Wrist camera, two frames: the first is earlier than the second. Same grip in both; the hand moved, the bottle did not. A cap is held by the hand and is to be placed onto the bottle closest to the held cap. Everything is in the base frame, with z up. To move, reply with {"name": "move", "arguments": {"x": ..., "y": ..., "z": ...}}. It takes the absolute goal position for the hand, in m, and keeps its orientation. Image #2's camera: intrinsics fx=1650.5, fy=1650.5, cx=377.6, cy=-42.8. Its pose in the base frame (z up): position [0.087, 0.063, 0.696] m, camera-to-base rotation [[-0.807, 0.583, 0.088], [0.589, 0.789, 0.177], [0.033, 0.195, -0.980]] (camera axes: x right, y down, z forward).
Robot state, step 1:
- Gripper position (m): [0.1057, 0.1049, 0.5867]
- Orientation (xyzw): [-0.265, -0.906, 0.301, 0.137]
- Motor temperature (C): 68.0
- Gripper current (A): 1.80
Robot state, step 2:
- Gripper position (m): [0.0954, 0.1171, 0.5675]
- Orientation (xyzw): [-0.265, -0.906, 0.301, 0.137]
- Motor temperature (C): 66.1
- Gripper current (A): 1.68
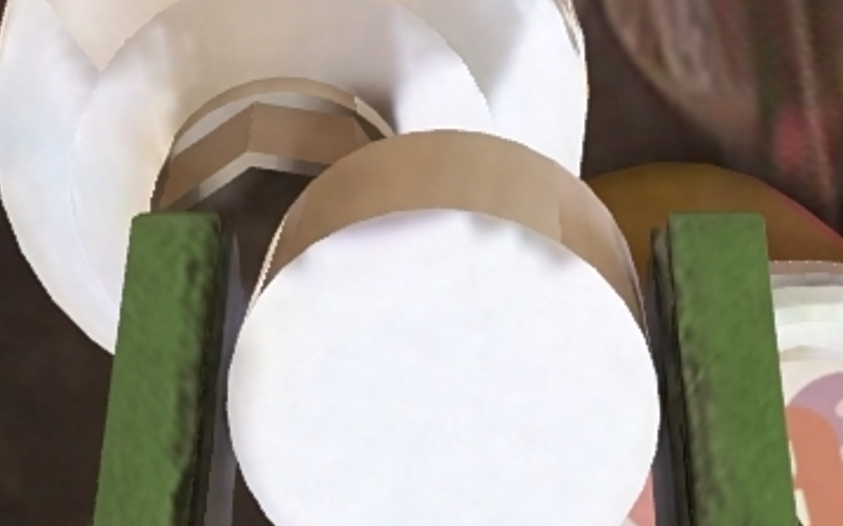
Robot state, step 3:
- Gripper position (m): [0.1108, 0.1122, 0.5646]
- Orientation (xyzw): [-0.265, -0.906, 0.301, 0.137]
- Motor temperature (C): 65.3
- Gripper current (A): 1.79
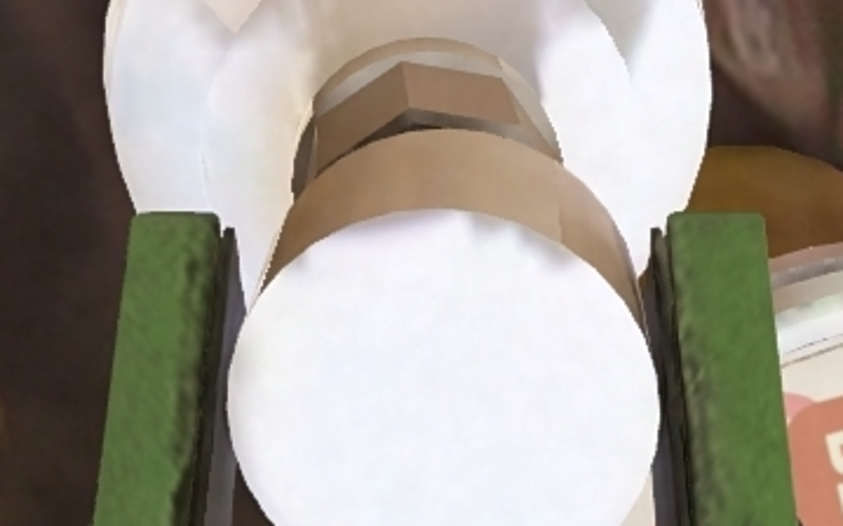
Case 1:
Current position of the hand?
[0.1108, 0.1122, 0.5646]
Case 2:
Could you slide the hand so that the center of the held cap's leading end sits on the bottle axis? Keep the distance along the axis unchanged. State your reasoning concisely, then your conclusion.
Now at [0.1108, 0.1122, 0.5646]
Move by [-0.0005, -0.0004, 0.0000]
x: 0.1108 - 0.0005 = 0.1103
y: 0.1122 - 0.0004 = 0.1118
z: 0.5646 + 0.0000 = 0.5646
So: {"name": "move", "arguments": {"x": 0.1103, "y": 0.1118, "z": 0.5646}}
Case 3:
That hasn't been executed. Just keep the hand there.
{"name": "move", "arguments": {"x": 0.1108, "y": 0.1122, "z": 0.5646}}
